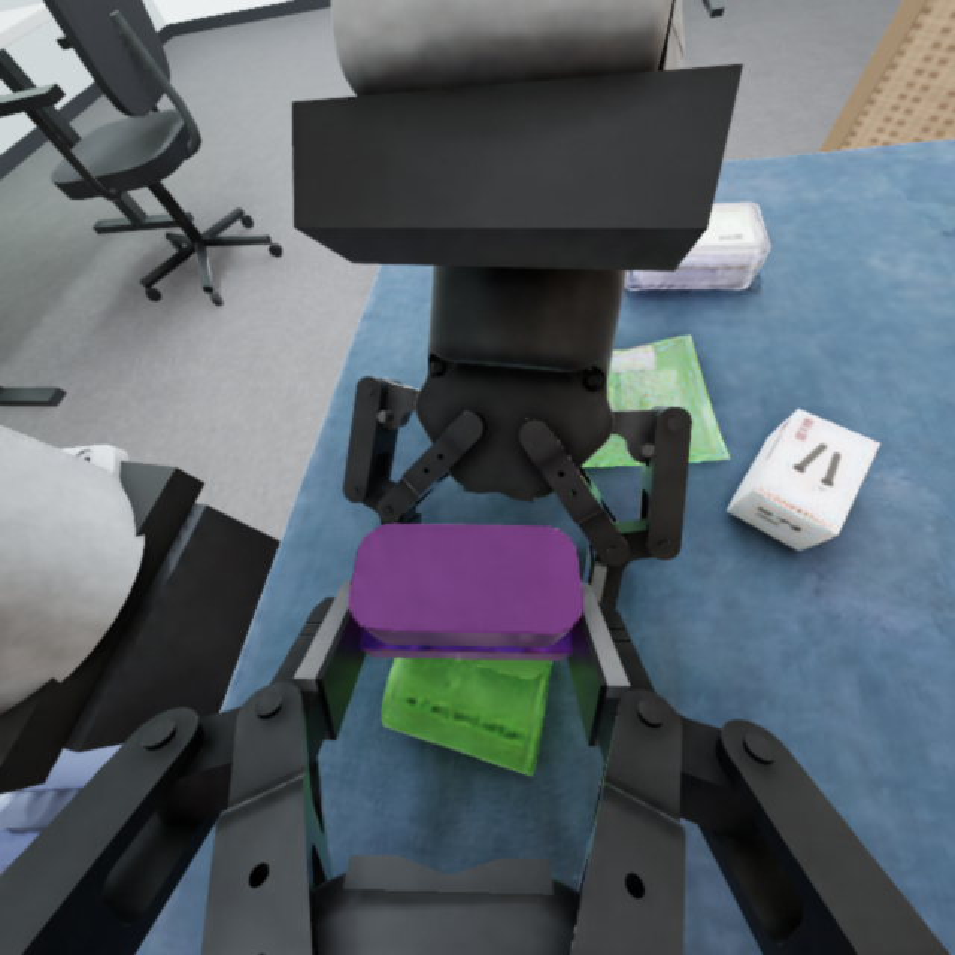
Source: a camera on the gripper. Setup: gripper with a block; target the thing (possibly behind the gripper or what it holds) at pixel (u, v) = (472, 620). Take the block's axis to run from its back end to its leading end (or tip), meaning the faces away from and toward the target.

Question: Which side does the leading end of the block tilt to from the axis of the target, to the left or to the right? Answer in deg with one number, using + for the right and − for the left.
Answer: -7

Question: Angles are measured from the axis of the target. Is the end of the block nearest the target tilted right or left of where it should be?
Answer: left

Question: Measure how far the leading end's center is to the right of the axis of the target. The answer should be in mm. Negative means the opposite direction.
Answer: -0.4

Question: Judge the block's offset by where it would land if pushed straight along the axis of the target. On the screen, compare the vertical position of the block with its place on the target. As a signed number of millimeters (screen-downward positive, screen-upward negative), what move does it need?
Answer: +2.5 mm

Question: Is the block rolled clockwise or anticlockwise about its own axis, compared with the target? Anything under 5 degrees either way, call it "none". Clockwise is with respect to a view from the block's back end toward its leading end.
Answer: Anticlockwise

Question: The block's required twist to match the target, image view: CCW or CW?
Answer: CW

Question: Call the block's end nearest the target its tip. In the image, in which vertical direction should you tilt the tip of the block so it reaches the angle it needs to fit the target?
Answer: Up

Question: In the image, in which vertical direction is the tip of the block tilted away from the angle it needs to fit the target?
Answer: Down
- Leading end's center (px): [468, 610]
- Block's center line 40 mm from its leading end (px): [465, 576]
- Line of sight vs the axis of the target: 10 degrees
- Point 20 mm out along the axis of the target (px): [463, 613]
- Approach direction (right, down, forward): [0.13, 0.45, 0.89]

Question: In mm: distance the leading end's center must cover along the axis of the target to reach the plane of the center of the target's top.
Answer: Can't tell exactly when looking along the axis: probably 2 to 18 mm. A look from the side would settle it.
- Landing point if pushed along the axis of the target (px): [471, 612]
